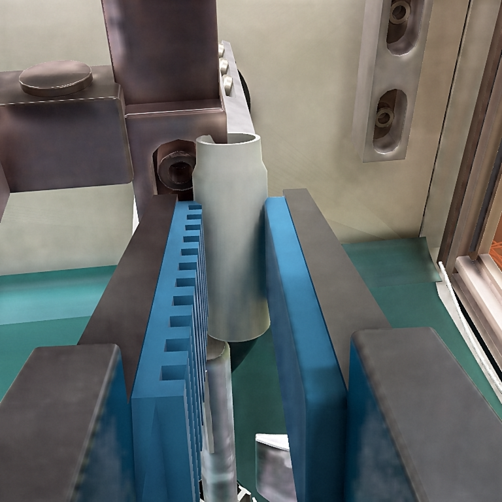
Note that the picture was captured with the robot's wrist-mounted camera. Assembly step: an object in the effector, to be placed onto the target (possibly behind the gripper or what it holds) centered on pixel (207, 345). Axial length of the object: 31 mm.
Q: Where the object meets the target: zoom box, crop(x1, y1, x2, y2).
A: crop(80, 140, 370, 430)
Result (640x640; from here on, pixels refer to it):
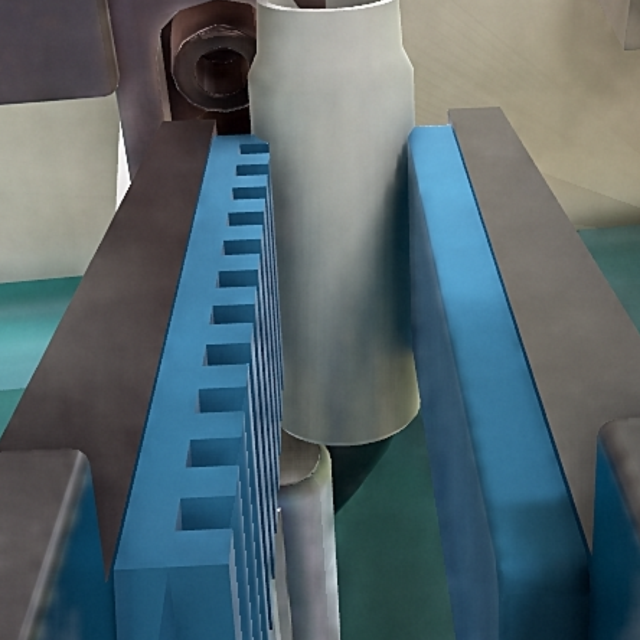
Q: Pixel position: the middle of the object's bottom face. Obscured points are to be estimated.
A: (345, 409)
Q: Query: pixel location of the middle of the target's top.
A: (281, 454)
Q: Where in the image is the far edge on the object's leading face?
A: (341, 375)
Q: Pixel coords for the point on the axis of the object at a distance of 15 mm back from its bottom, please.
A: (337, 219)
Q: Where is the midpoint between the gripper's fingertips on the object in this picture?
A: (337, 234)
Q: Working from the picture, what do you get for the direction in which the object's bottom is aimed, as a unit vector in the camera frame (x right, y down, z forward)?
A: [0.03, 0.93, 0.38]
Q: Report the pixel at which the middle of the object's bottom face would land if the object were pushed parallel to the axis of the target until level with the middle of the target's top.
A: (347, 448)
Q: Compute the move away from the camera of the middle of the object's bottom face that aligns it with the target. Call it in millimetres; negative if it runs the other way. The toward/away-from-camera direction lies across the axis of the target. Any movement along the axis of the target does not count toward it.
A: 0
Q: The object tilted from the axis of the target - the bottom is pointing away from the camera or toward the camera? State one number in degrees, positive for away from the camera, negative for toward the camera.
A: -17
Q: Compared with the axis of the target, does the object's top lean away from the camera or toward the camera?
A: away
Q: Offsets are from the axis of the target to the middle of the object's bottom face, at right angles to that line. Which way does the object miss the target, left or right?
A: right
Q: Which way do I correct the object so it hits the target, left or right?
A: left
